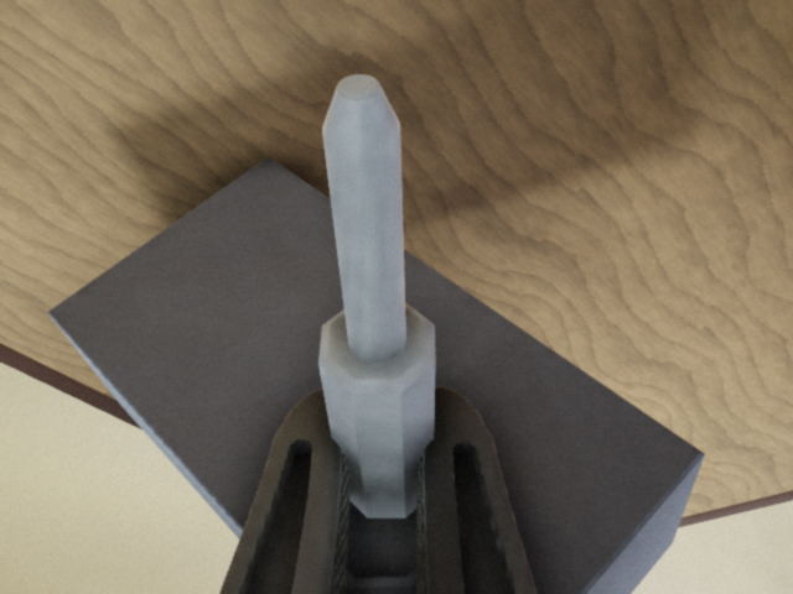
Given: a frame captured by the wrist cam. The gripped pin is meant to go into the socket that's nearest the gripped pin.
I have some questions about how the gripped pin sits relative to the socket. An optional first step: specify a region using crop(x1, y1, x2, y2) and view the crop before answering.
crop(270, 224, 640, 594)
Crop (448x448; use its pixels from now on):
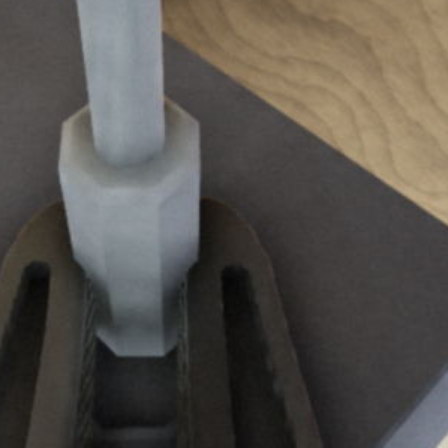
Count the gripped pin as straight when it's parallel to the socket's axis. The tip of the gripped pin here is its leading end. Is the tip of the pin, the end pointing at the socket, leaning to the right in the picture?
No
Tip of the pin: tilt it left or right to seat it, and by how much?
Right by 6°
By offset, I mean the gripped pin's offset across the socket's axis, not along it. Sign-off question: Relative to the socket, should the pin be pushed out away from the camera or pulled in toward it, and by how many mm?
In toward the camera, 2.3 mm
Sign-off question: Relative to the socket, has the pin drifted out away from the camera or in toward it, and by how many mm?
Out away from the camera, 2.3 mm
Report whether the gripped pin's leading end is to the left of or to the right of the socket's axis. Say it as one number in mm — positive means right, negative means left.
+2.4
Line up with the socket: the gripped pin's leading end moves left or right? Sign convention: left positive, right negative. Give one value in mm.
+2.4
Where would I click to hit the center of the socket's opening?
(135, 354)
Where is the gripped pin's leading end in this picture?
(142, 308)
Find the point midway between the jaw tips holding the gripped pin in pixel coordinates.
(140, 234)
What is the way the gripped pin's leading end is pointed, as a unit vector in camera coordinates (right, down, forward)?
[0.03, 0.63, 0.77]
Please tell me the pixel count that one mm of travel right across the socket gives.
8.8
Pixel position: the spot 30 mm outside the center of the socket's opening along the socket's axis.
(85, 220)
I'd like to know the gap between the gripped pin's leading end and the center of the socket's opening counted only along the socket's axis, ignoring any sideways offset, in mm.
5.4 mm
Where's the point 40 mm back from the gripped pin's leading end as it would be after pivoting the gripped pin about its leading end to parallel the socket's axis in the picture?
(69, 86)
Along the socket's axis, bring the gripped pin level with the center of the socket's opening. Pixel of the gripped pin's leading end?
(148, 328)
